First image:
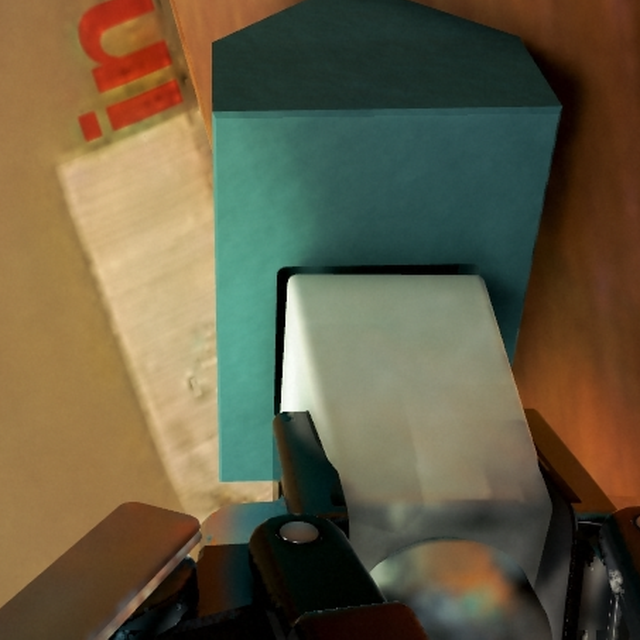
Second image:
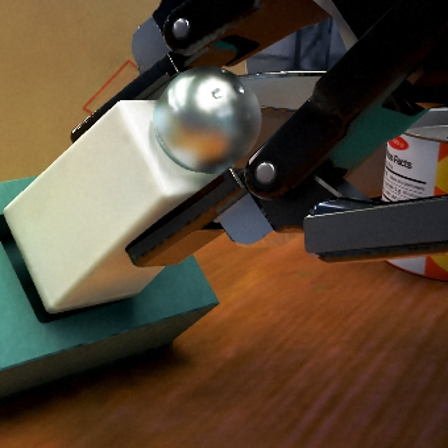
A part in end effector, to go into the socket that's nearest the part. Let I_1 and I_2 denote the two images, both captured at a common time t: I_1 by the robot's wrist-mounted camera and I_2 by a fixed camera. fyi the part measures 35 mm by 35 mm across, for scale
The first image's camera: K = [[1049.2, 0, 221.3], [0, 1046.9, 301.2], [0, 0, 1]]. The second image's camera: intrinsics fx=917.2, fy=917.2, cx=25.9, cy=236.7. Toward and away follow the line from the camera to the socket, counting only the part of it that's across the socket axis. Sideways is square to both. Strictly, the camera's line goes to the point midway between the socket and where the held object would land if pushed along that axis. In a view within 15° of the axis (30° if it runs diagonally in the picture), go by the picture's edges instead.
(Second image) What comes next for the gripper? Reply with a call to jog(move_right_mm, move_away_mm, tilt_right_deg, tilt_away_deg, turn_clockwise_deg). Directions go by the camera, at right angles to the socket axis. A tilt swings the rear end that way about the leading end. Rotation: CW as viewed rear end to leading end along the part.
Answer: jog(-0.6, 0.1, -3, -4, -2)
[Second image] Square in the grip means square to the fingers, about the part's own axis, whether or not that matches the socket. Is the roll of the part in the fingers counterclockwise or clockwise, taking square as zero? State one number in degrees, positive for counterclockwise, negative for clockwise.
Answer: -1
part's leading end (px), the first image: (377, 353)
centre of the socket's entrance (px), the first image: (372, 345)
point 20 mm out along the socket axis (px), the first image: (386, 416)
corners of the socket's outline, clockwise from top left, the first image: (277, 266), (481, 263), (457, 416), (273, 418)
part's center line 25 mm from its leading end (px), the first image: (398, 437)
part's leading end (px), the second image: (69, 254)
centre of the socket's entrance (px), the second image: (64, 257)
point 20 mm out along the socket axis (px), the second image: (94, 223)
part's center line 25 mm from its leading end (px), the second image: (114, 210)
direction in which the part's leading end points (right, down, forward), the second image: [-0.47, 0.51, 0.72]
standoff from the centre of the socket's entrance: 3 mm
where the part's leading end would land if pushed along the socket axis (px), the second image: (65, 259)
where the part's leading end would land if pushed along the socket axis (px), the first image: (375, 344)
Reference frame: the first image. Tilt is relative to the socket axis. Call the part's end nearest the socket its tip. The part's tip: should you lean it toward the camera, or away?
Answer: toward
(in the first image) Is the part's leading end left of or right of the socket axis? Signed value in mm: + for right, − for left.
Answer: 1
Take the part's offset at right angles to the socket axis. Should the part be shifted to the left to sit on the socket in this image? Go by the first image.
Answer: Yes
